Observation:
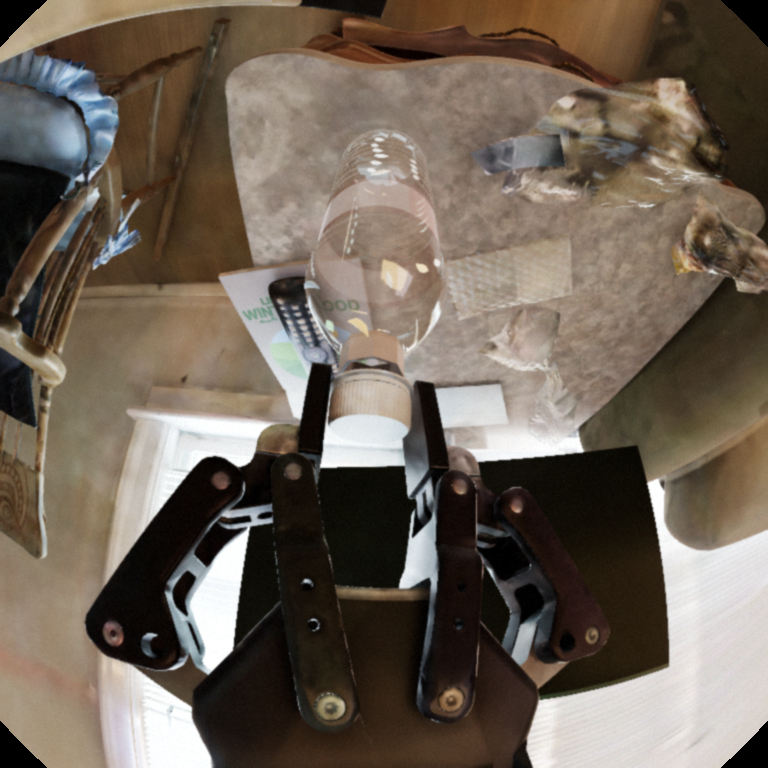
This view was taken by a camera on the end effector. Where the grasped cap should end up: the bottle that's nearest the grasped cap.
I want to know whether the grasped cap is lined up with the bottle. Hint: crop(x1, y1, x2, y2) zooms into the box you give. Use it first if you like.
crop(320, 300, 460, 440)
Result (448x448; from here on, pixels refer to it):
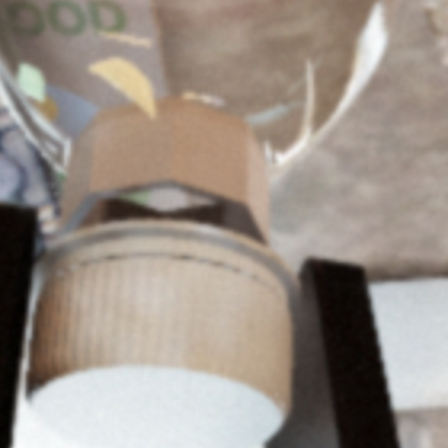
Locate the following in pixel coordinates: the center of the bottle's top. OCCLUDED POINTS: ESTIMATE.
[163, 242]
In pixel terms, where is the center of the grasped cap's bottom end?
[164, 288]
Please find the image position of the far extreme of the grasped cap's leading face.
[161, 346]
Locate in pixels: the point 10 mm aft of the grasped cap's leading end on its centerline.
[159, 369]
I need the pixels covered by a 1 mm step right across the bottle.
8.7
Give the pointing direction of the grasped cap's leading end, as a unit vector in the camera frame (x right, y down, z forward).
[0.04, -0.87, 0.49]
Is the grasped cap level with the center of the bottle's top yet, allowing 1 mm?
no
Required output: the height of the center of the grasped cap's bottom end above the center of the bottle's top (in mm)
6
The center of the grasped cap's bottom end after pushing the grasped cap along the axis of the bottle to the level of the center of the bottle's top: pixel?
[166, 241]
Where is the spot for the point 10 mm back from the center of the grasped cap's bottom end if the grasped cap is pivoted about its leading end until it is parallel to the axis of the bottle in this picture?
[160, 368]
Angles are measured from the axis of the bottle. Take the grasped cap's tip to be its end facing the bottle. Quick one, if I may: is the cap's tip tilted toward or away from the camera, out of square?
Toward
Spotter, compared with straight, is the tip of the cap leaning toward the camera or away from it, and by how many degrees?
Toward the camera, 3°
